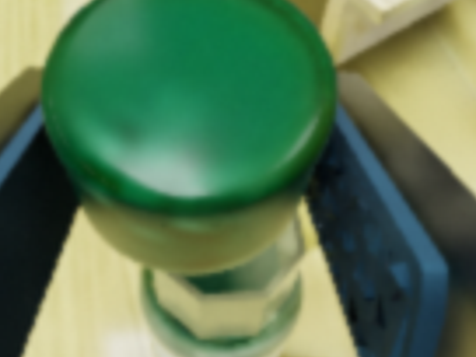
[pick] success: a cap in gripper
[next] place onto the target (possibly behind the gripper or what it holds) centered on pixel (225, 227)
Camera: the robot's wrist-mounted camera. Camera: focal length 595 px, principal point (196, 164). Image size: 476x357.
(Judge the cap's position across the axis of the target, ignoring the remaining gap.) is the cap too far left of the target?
yes
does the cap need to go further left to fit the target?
no
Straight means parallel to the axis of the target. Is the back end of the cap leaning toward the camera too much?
Yes
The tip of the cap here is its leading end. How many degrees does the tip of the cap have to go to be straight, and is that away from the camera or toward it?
5°, toward the camera
